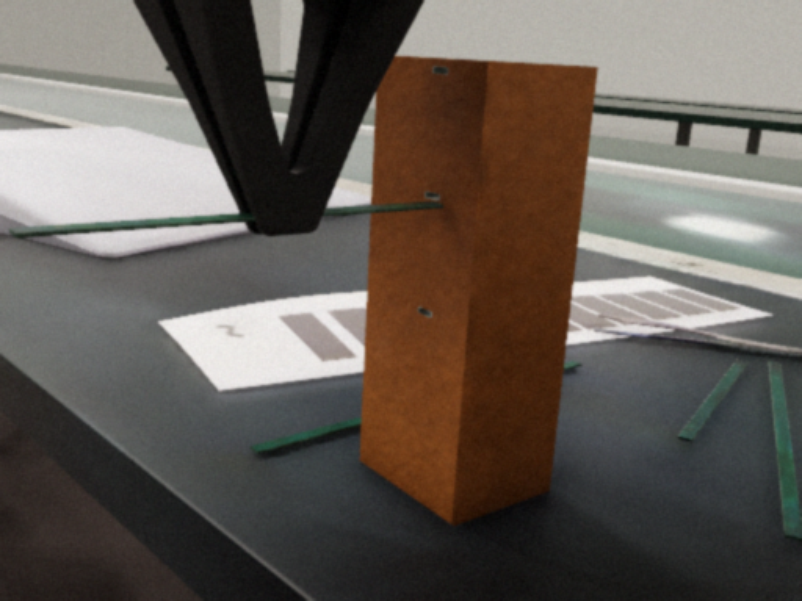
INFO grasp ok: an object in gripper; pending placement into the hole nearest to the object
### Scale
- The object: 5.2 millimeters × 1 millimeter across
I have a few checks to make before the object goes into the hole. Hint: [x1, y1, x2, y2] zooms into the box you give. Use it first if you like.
[340, 120, 500, 280]
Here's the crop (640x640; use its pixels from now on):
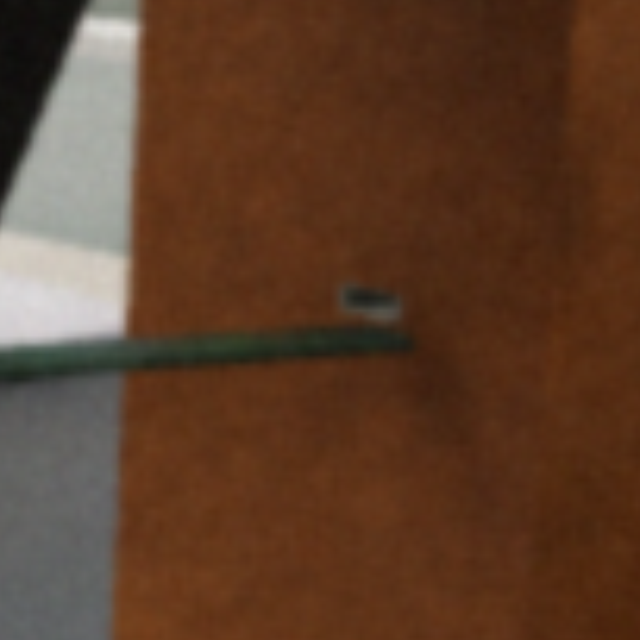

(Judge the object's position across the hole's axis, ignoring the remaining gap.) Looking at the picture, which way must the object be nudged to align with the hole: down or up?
Up

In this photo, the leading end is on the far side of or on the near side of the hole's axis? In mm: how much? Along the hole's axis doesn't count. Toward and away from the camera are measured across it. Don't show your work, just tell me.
near side, 2.7 mm

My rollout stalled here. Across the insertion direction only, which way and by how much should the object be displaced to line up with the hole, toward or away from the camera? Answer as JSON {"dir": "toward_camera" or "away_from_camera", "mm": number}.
{"dir": "away_from_camera", "mm": 2.7}

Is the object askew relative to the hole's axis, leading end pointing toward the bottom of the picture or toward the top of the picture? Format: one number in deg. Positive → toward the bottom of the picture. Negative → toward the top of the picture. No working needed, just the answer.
0

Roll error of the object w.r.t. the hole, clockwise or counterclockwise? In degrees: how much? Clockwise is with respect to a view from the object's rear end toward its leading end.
Hard to tell from this view: somewhere between 18° clockwise and 14° counterclockwise. I'd look again from closer, or from another side.
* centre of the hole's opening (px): [370, 302]
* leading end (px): [391, 337]

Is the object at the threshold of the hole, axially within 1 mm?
yes
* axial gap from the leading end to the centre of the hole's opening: 0.6 mm
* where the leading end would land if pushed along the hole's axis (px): [398, 336]
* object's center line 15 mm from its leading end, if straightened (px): [215, 350]
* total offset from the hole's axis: 3.7 mm
